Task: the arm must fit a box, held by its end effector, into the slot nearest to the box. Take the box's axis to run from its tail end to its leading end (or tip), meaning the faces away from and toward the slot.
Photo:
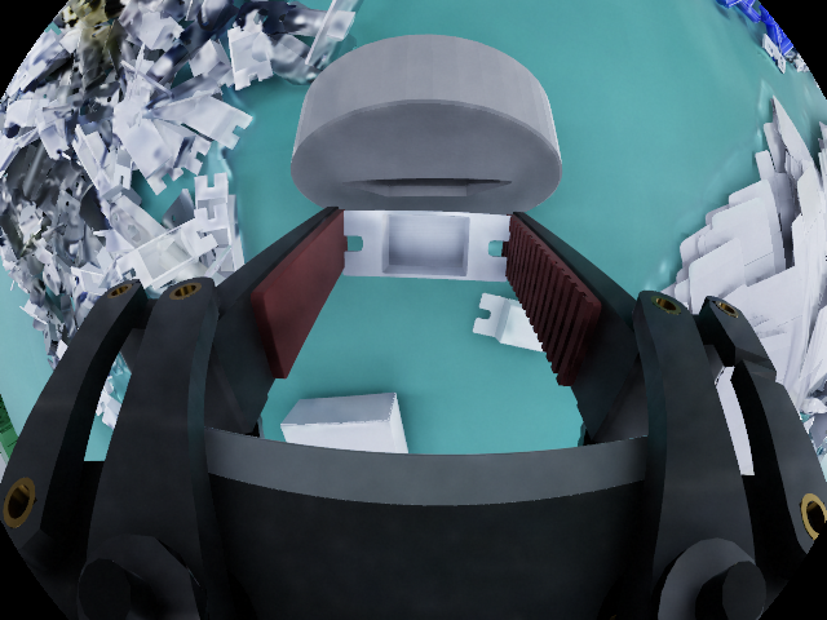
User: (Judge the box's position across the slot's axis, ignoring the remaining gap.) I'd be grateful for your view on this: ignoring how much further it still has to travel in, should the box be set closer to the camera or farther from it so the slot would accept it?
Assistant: closer

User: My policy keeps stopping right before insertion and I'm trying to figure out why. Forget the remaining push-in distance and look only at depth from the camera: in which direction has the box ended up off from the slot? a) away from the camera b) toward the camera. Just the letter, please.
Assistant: a

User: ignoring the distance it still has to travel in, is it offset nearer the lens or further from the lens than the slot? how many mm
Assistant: further from the lens, 1.8 mm

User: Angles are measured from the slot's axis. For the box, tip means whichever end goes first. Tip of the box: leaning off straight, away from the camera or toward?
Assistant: Toward
